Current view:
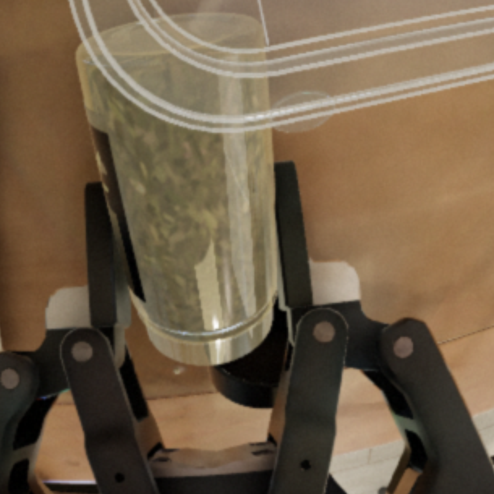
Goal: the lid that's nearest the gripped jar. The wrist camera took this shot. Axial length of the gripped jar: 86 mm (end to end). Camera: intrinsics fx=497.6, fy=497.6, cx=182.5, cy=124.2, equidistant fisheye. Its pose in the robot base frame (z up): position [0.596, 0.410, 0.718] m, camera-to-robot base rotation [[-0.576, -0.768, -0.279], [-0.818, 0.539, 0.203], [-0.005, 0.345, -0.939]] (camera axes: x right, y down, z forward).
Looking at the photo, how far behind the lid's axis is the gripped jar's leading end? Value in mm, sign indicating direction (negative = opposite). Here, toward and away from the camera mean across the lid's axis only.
-6.1

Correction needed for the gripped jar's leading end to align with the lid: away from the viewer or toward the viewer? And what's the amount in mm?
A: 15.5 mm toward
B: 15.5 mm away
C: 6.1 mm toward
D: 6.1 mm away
D

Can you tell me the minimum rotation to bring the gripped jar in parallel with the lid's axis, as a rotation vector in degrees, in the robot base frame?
[2, 3, 0]

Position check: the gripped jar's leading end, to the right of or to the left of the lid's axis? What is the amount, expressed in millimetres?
left, 19.0 mm

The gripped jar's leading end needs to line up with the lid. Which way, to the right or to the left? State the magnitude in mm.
right, 19.0 mm

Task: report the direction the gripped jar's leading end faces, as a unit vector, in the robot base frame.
[-0.89, 0.46, -0.05]

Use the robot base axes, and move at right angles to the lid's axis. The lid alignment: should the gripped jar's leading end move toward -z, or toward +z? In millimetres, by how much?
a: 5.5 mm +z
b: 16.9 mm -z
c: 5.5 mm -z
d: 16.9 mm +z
c

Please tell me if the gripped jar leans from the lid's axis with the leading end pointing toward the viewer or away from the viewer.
away

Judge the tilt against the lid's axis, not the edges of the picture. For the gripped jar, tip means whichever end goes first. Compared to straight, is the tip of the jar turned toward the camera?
No

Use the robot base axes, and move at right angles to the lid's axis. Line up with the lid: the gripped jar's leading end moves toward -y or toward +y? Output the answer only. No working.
-y

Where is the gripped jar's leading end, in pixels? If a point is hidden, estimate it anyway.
[209, 317]

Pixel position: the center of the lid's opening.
[271, 335]

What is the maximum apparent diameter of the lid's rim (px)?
129 px

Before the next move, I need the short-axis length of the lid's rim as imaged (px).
88 px

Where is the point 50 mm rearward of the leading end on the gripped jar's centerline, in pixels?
[188, 173]

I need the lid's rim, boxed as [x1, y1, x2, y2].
[208, 295, 335, 383]

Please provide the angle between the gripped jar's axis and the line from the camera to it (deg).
45°

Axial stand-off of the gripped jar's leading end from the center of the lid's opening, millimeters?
16.1 mm

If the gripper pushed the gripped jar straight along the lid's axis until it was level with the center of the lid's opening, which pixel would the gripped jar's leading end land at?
[214, 353]

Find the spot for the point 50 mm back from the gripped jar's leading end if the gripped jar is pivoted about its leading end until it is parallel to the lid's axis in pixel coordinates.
[189, 168]
